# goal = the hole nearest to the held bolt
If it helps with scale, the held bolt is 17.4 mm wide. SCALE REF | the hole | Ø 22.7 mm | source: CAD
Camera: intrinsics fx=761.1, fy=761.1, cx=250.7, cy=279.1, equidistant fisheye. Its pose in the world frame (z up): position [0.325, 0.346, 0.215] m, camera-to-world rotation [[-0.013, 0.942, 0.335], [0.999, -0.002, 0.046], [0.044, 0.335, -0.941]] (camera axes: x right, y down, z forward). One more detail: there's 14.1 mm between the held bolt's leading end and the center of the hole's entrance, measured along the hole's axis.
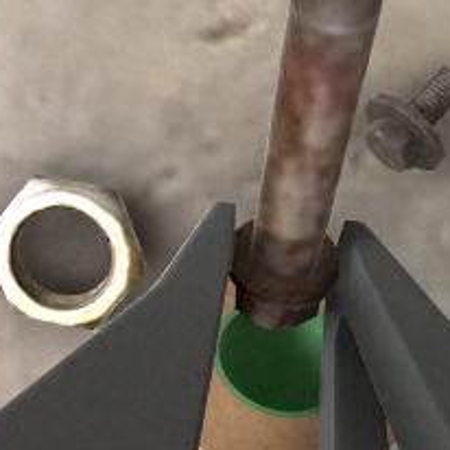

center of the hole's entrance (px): x=283, y=354
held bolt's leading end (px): x=275, y=297
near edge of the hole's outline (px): x=266, y=407
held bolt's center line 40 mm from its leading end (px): x=317, y=94
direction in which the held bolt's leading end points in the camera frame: [-0.10, 0.63, 0.77]
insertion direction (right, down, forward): [-0.17, 0.63, 0.76]
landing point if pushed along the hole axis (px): x=259, y=347

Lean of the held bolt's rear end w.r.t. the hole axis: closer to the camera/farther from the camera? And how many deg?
closer, 1°

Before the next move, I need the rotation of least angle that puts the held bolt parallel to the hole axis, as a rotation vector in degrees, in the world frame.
[-2, 0, -3]

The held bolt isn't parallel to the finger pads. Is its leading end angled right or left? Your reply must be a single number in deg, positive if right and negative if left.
2

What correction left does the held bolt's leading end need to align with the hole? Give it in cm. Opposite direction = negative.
-0.4

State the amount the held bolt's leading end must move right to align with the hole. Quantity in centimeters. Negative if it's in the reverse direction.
0.4

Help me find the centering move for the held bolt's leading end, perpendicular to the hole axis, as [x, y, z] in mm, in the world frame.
[1.1, 4.2, 0.7]

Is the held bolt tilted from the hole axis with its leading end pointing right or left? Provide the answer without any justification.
right

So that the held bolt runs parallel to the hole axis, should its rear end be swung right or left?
right
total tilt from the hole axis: 4°
